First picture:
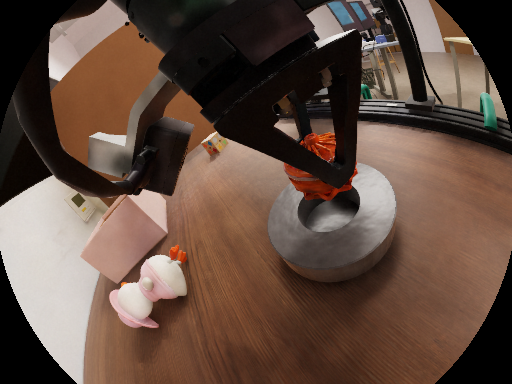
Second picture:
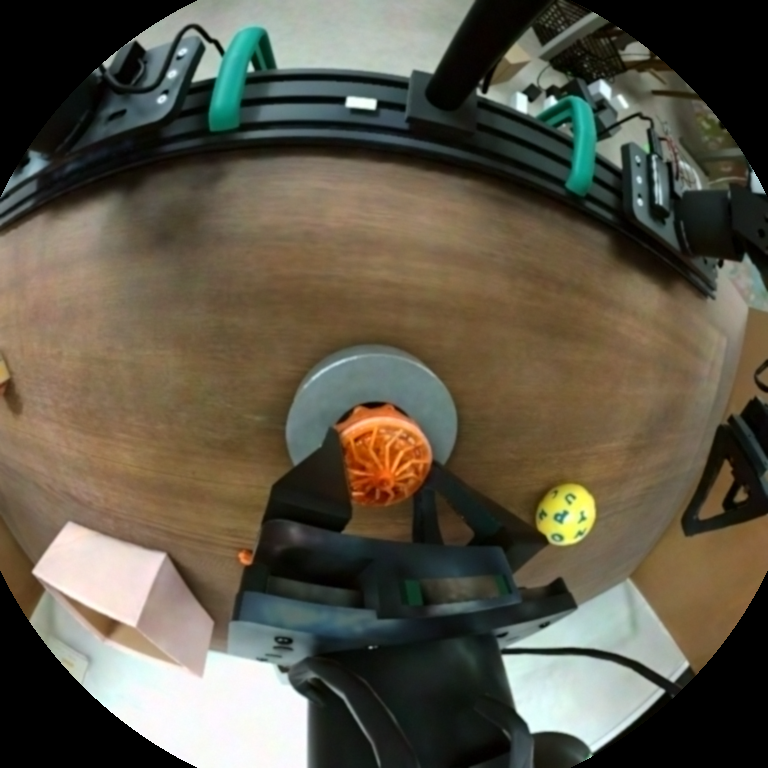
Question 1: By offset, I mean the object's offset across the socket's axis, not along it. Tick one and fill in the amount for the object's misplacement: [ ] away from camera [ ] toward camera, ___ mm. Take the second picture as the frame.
Toward camera, 9 mm
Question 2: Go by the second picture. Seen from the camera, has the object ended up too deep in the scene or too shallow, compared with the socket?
Too shallow
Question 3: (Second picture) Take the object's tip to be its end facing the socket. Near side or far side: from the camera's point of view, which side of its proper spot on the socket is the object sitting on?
Near side
